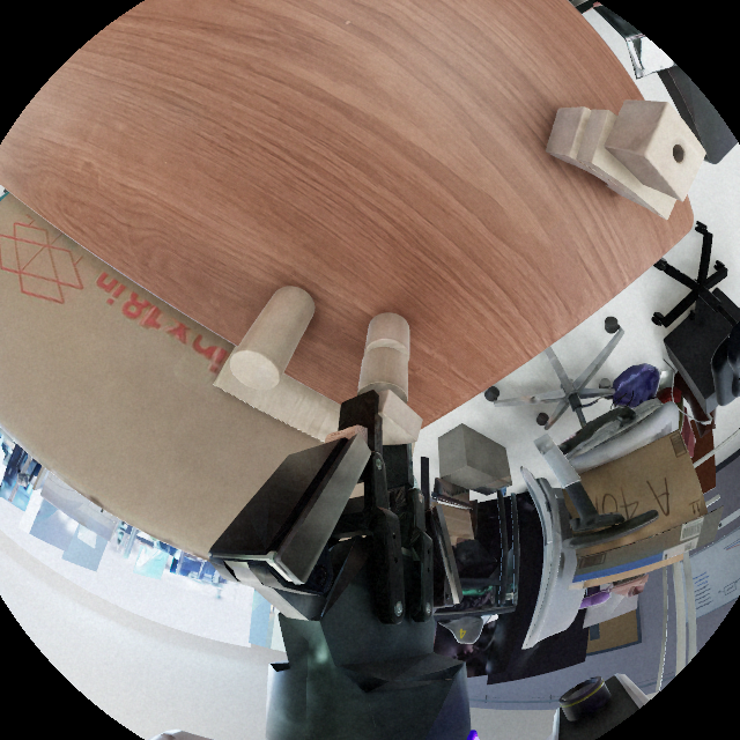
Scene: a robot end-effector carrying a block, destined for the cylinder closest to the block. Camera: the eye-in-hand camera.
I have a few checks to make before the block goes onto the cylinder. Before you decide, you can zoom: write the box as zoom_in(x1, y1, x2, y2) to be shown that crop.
zoom_in(330, 340, 460, 470)
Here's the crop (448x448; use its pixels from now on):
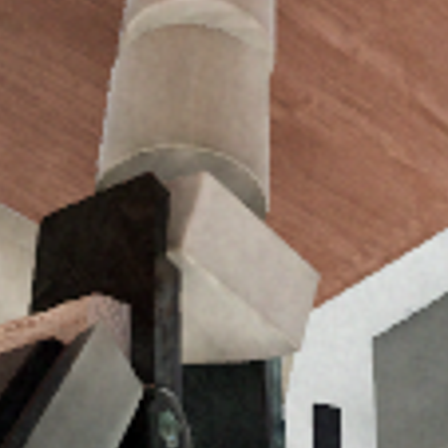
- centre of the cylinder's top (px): [180, 208]
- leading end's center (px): [198, 241]
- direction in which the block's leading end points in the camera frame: [0.29, -0.75, 0.60]
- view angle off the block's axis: 60 deg
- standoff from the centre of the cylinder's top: 6.2 mm
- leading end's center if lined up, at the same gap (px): [178, 238]
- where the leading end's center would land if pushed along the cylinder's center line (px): [200, 212]
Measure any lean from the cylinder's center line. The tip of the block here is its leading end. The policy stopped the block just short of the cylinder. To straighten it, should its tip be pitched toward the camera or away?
Its tip should be pitched away from the camera.
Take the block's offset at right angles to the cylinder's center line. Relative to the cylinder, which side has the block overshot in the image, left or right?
Right
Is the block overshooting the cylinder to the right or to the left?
right
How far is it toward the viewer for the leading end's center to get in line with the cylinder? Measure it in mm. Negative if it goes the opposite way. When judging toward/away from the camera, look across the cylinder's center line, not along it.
+0.6
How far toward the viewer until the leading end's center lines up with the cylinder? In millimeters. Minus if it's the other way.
+0.6
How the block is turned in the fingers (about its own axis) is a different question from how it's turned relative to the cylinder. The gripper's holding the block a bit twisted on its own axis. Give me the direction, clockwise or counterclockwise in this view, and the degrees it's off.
Counterclockwise, 10°
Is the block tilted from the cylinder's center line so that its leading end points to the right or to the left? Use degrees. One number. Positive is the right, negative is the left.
+12
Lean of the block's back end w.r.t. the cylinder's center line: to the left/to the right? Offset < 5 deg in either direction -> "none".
left
